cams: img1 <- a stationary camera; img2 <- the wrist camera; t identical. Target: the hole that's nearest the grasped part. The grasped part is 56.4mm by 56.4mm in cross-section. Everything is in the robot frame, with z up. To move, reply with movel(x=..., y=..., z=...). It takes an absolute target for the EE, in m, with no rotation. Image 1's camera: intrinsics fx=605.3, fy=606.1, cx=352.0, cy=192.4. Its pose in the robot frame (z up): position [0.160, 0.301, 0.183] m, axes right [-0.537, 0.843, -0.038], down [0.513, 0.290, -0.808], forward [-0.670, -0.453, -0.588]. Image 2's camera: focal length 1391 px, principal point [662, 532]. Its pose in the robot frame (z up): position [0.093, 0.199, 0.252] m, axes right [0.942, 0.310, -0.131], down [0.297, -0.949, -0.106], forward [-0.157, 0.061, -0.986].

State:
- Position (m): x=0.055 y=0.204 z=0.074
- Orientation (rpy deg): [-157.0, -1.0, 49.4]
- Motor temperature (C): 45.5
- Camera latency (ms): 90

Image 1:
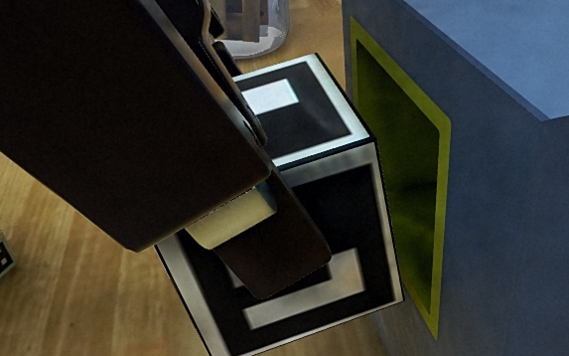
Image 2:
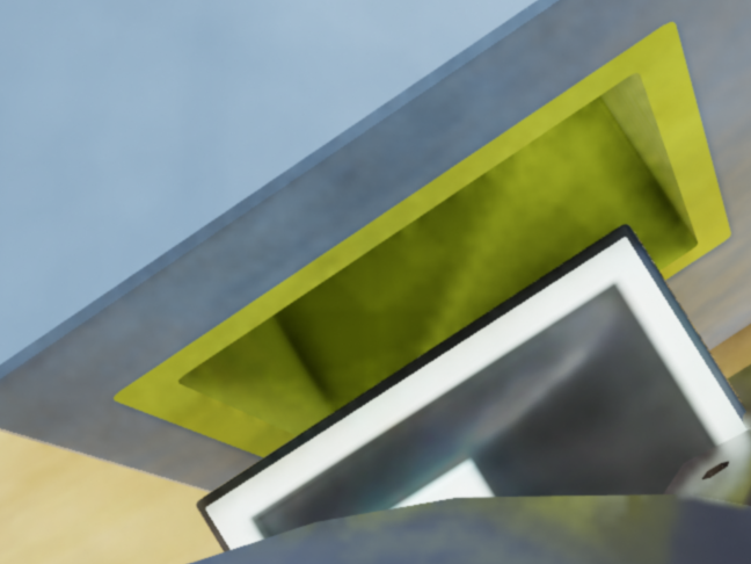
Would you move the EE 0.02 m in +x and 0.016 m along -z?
movel(x=0.075, y=0.204, z=0.058)
